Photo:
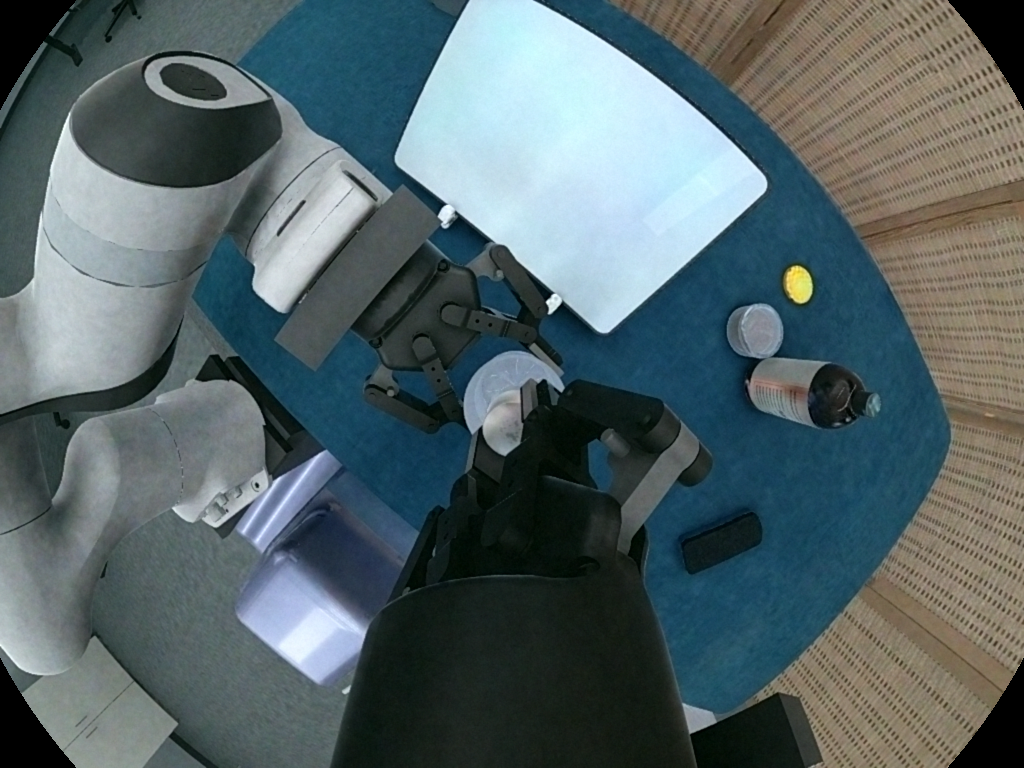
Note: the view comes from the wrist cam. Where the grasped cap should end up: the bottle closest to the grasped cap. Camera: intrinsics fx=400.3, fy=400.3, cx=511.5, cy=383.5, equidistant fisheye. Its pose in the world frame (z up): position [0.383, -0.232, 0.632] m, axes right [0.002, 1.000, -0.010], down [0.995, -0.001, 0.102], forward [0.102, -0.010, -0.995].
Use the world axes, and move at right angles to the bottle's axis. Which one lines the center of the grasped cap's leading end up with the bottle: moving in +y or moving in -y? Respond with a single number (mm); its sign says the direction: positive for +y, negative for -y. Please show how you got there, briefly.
Move right ≈ -0.2 mm, along [0.00, 1.00, 0.00]
Move down in the image ≈ 0.0 mm, along [1.00, 0.00, 0.00]
y: -0.2 × 1.0 + 0.0 × 0.0 = -0.2 mm
So: -0.2
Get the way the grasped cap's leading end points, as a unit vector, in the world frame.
[-0.26, 0.07, -0.96]
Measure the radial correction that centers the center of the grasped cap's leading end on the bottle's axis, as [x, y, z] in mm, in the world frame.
[0.0, -0.2, 0.0]
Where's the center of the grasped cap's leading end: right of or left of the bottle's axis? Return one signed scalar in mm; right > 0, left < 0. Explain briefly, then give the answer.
Leading end at (516, 417), bottle at (515, 414)
Gap along the axis ≈ 7.8 mm
Pushed straight on, it lands at (516, 414)
Its miss has a component of 0.4 px right
Scale that way ≈ 1.91 px/mm
Offset = 0.4 / 1.91 = 0.2 mm
So: 0.2
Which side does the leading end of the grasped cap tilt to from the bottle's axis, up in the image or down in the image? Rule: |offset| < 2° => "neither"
up
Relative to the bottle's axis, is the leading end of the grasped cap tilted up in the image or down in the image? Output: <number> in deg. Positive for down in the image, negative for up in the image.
-15
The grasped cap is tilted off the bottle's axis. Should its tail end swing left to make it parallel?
no
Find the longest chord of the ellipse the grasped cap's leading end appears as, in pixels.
59 px
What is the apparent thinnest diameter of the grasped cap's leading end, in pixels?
53 px
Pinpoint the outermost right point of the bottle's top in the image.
(545, 414)
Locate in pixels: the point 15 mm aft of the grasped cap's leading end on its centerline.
(513, 431)
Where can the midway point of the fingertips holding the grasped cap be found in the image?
(516, 423)
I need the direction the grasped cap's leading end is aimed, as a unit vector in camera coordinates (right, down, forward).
[0.08, -0.36, 0.93]
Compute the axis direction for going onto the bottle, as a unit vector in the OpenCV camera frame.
[0.01, -0.10, 0.99]
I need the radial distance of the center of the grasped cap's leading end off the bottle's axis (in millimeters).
0.2 mm
